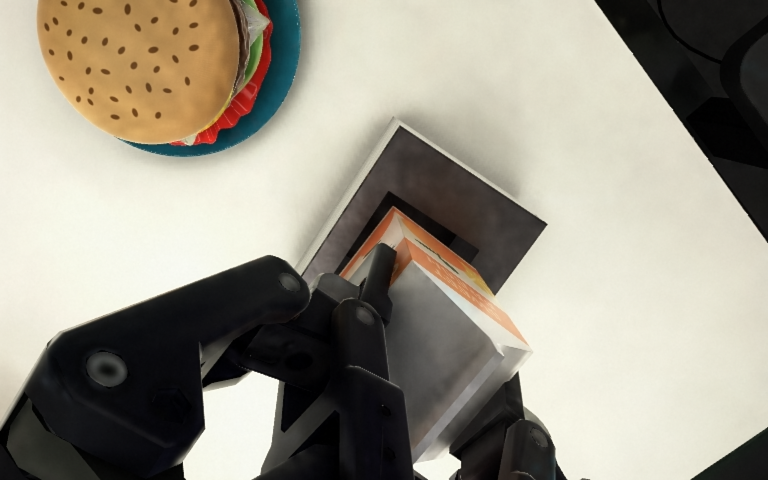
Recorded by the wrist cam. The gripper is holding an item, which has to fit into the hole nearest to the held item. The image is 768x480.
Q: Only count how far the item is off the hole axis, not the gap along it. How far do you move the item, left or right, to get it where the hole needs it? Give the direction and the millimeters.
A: 2 mm right
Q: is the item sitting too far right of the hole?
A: no
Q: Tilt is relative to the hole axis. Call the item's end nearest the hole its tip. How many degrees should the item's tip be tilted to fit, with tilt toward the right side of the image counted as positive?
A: 2°
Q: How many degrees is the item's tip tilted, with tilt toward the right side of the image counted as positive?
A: -2°
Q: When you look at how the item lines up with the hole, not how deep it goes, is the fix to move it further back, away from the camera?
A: No
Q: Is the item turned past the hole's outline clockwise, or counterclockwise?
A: clockwise
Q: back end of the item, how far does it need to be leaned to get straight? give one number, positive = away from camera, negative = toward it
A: +2°
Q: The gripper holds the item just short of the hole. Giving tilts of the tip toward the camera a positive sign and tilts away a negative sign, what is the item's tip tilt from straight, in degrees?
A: -2°
